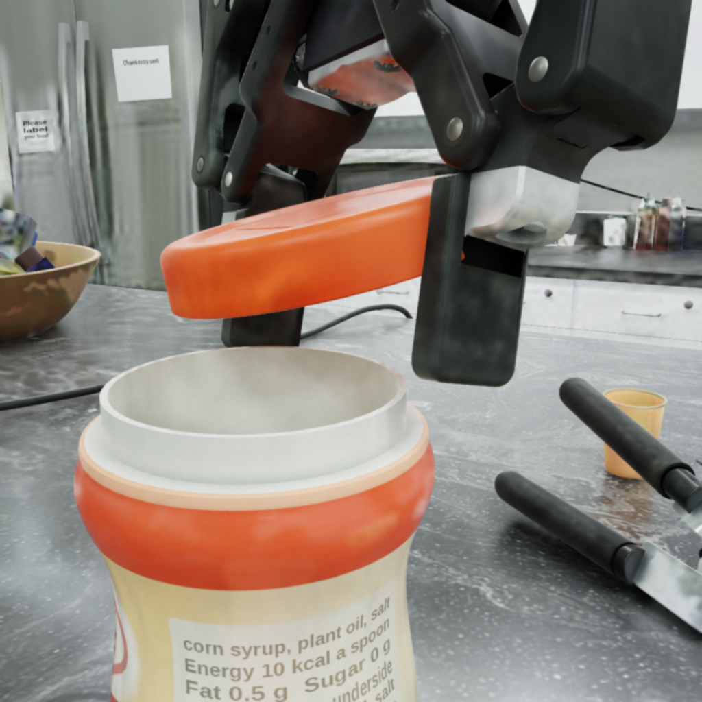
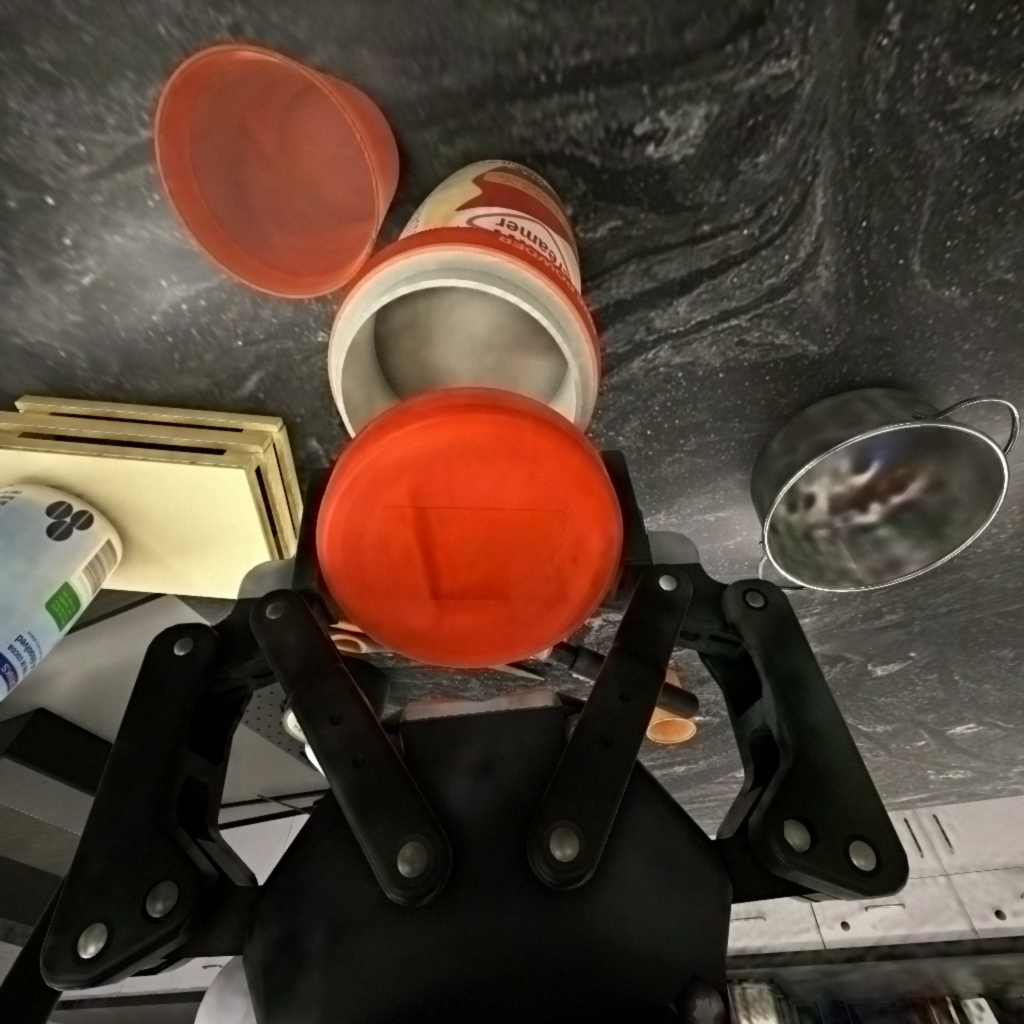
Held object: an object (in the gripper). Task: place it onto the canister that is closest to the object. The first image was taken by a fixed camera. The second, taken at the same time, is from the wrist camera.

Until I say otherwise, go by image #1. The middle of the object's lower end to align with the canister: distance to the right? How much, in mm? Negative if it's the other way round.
-17

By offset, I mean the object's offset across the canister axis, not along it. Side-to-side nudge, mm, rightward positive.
-17 mm

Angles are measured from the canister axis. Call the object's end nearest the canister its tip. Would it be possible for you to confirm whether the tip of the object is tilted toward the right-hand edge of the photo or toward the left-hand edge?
It is tilted toward the right-hand edge.

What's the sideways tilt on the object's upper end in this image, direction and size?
Left, 13°

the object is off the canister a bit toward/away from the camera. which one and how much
away, 16 mm

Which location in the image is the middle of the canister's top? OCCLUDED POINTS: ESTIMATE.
x=256, y=382

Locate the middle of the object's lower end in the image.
x=332, y=269

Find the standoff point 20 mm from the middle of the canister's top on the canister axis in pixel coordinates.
x=253, y=289

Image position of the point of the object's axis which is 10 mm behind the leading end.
x=323, y=226

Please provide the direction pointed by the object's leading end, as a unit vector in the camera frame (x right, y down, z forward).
[0.22, 0.94, 0.26]

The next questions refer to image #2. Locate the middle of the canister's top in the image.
x=458, y=406

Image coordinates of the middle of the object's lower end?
x=473, y=528

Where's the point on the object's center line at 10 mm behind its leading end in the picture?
x=473, y=549

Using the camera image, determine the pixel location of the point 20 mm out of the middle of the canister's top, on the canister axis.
x=449, y=449

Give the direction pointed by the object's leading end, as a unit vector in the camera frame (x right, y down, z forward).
[-0.08, -0.49, 0.87]

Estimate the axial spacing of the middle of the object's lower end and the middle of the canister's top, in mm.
22 mm

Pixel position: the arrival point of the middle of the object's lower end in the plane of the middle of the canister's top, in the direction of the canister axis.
x=480, y=478

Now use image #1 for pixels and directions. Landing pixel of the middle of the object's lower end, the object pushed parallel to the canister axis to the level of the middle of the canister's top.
x=333, y=361
